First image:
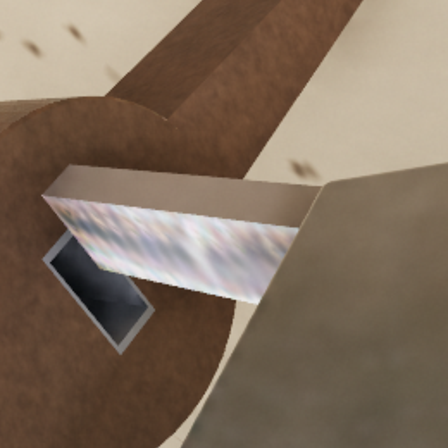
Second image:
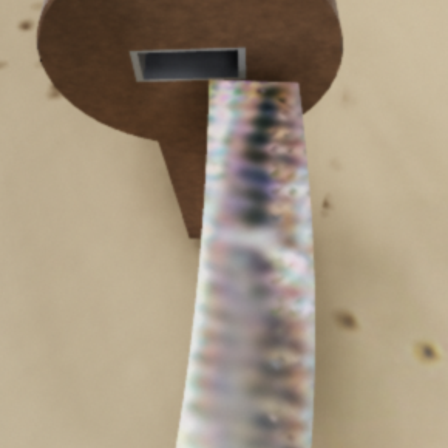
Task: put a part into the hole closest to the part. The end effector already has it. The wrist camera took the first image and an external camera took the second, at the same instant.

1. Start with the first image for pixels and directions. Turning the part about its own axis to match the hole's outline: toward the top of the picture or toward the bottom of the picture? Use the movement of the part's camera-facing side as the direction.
Up
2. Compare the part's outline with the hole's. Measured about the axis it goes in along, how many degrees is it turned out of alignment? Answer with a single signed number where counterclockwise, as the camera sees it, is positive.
+2 degrees
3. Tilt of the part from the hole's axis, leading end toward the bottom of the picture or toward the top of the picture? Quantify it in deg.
Up, 3 degrees
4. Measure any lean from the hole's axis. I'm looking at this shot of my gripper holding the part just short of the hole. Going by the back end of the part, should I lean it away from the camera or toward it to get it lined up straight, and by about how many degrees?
Away from the camera, 3°
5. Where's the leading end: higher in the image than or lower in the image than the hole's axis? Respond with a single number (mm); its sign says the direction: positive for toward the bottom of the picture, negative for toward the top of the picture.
-7.3
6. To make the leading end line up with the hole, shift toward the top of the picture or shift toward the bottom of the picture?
Down
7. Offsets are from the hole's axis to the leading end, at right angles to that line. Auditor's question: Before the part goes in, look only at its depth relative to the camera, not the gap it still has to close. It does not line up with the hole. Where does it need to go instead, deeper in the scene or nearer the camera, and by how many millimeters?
Deeper in the scene, 5.5 mm
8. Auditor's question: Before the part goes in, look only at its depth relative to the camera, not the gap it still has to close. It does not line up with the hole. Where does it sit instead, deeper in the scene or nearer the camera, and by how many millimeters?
Nearer the camera, 5.5 mm
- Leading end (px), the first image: (81, 216)
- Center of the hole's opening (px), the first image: (100, 285)
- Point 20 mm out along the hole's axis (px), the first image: (219, 300)
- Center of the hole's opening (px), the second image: (189, 65)
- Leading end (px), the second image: (253, 88)
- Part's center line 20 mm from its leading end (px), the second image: (255, 221)
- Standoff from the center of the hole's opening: 2.5 mm
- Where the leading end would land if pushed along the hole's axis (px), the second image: (253, 73)
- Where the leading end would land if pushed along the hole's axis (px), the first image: (67, 216)
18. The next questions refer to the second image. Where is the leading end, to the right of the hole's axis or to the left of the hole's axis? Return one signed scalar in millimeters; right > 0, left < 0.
8.9
